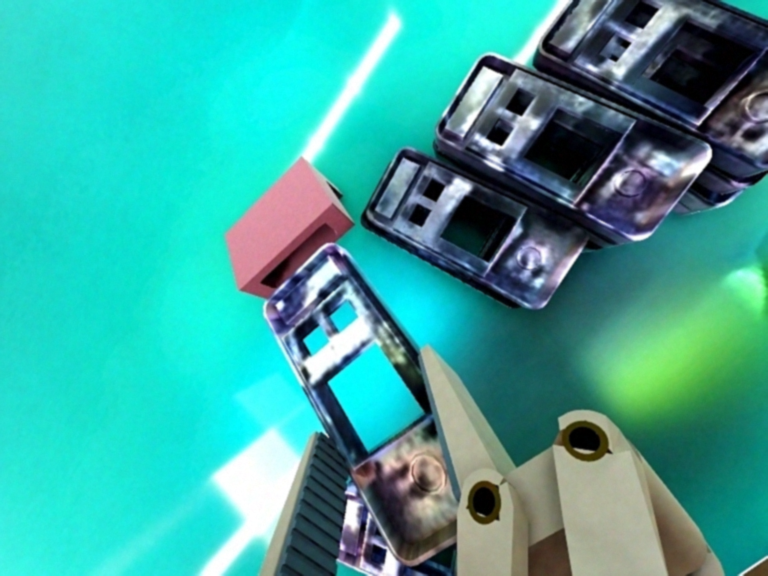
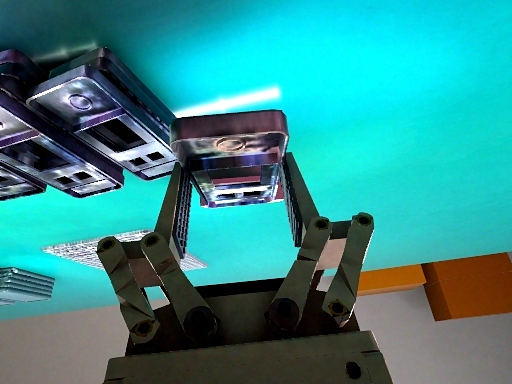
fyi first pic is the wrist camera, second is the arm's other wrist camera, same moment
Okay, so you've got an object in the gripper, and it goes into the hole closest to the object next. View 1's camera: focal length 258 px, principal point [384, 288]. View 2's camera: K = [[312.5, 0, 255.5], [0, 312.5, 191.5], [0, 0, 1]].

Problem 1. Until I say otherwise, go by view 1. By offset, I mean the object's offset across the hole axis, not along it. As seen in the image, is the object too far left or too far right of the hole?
Too far left
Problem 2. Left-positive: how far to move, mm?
-2.5 mm
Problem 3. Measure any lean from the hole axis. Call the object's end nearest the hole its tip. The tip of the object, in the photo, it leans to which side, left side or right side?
left
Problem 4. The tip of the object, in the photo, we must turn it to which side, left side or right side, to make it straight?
right
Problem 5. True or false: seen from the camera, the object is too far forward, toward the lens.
True
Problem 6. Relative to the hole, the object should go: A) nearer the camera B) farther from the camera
B
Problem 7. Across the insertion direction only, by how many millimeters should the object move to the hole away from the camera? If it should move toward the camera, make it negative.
+10.6 mm
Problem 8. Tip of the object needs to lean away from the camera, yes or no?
Yes
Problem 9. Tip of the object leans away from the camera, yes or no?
No
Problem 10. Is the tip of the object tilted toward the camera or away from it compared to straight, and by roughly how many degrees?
Toward the camera, 10°
